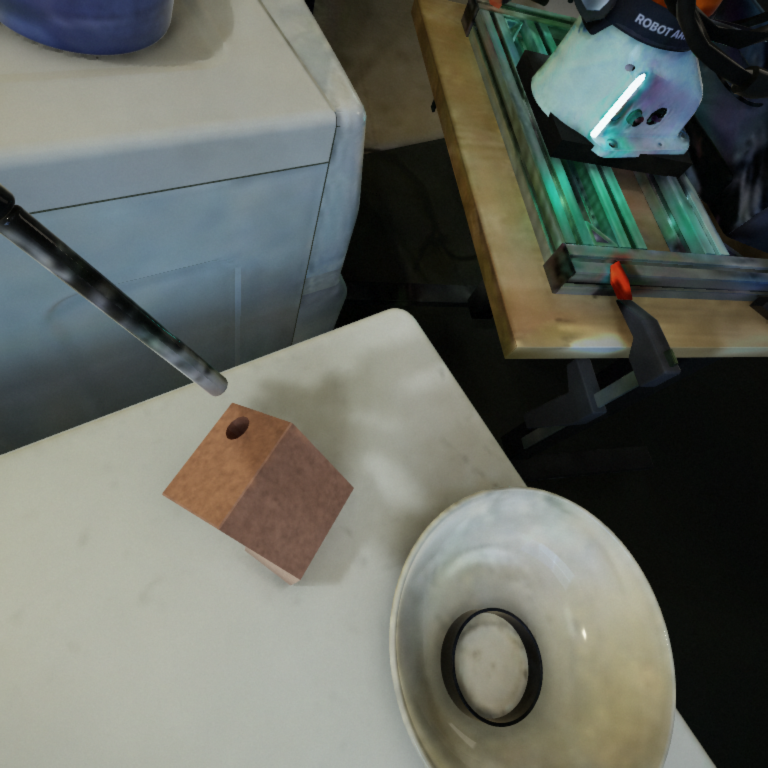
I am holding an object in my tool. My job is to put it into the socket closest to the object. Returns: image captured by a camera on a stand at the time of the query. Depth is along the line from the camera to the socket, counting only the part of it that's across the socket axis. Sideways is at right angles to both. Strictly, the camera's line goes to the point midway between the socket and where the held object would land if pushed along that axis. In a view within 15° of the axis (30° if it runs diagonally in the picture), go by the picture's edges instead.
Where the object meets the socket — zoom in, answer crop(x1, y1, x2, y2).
crop(150, 330, 320, 500)
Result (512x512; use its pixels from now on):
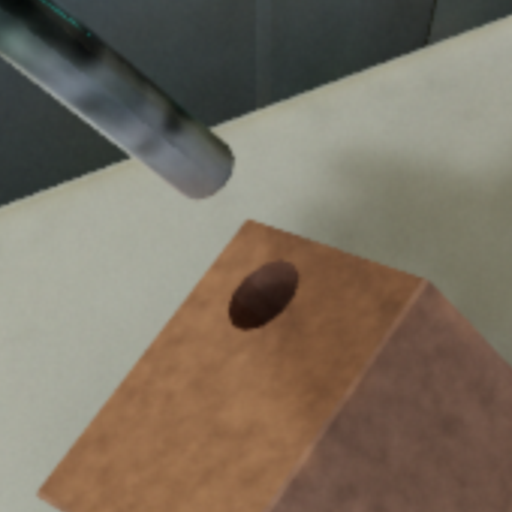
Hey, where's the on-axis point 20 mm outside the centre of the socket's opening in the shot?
(167, 208)
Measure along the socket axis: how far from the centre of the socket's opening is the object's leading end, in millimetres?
18 mm
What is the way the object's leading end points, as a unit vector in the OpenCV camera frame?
[0.39, 0.53, 0.75]
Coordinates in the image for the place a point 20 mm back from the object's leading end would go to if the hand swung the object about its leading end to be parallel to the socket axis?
(106, 74)
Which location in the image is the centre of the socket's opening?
(263, 294)
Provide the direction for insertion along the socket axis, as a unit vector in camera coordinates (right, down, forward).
[0.38, 0.60, 0.70]
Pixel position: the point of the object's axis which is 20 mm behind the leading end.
(100, 87)
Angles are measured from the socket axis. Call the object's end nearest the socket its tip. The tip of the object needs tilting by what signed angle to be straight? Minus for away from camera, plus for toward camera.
+3°
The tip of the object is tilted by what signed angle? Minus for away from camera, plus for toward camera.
-3°
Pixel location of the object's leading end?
(212, 176)
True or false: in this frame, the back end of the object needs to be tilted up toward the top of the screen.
True
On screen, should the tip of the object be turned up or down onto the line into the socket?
down
